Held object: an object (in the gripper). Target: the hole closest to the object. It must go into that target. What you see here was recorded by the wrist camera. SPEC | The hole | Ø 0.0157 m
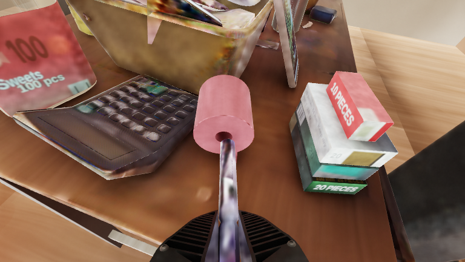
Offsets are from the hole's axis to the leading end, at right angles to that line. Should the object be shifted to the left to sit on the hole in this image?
Yes
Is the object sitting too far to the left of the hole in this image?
No
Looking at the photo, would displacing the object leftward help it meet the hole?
Yes
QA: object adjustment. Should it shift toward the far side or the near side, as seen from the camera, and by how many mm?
Near side, 3.9 mm
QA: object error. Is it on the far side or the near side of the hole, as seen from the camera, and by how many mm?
Far side, 3.9 mm
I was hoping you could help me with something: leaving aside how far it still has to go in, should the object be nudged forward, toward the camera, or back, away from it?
forward
